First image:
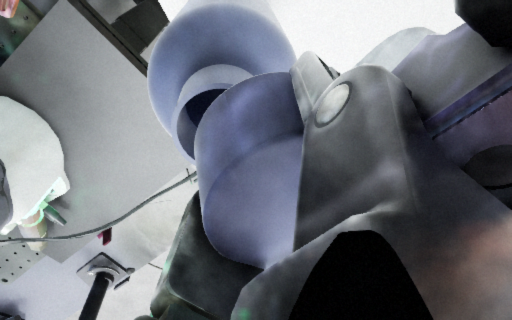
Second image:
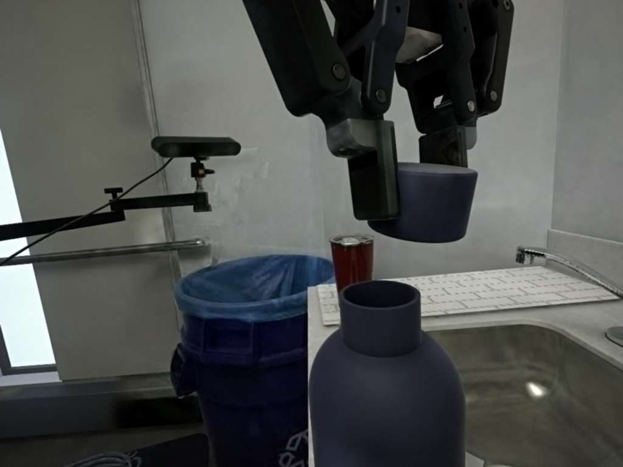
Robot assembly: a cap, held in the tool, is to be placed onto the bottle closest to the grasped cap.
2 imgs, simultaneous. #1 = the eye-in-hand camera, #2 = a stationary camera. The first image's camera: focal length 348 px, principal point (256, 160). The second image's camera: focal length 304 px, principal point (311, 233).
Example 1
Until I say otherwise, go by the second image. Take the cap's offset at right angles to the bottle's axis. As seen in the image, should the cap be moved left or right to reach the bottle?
Left
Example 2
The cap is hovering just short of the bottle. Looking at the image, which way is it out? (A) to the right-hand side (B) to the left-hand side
A
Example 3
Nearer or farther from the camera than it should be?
farther
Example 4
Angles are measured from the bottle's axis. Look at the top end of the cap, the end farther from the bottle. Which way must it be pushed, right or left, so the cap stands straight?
Left
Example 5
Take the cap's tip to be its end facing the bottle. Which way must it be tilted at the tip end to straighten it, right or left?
right
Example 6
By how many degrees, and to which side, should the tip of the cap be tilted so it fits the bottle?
8° to the right
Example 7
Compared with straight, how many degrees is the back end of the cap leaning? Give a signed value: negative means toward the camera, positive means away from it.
-7°
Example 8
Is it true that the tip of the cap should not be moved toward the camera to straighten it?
No
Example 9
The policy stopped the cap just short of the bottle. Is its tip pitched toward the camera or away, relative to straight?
Its tip is pitched away from the camera.
